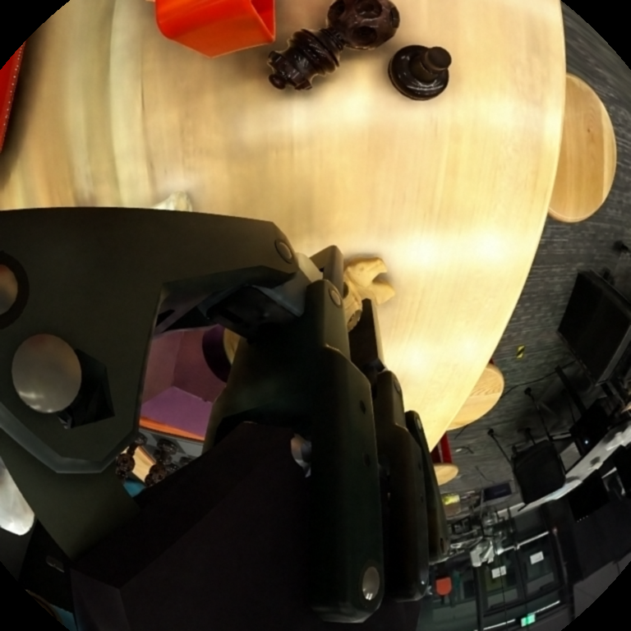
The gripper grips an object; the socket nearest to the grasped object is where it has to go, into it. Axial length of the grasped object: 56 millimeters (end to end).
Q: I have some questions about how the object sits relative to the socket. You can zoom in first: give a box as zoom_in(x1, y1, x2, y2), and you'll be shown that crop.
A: zoom_in(120, 220, 380, 480)
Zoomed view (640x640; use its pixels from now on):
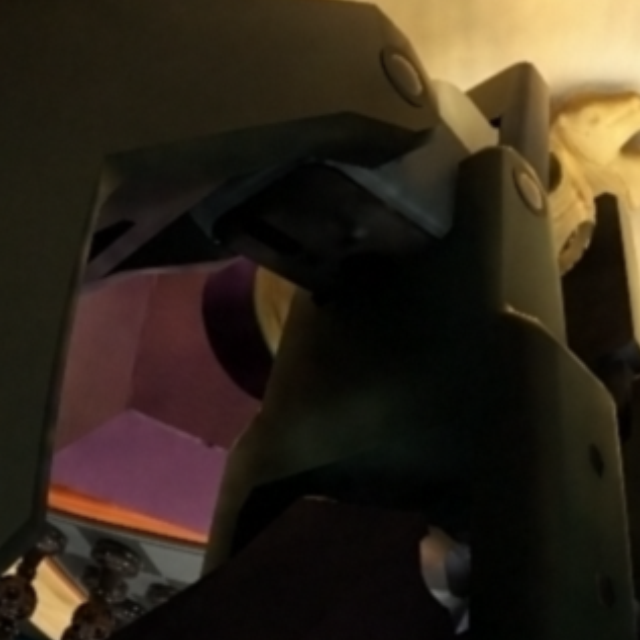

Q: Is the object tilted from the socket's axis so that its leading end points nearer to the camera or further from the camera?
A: Nearer

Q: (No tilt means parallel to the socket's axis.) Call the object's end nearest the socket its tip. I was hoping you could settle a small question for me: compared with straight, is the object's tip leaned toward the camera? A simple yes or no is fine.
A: Yes

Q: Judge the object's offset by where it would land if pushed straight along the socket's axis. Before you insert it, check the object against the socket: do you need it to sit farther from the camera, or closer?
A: Farther

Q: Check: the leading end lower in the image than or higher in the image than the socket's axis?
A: Lower

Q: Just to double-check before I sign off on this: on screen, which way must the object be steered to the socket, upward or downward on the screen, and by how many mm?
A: Upward, 3.5 mm
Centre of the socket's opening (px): (270, 329)
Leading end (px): (310, 327)
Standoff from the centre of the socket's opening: 13.9 mm
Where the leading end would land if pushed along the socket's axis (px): (263, 354)
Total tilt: 4°
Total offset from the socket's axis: 6.6 mm
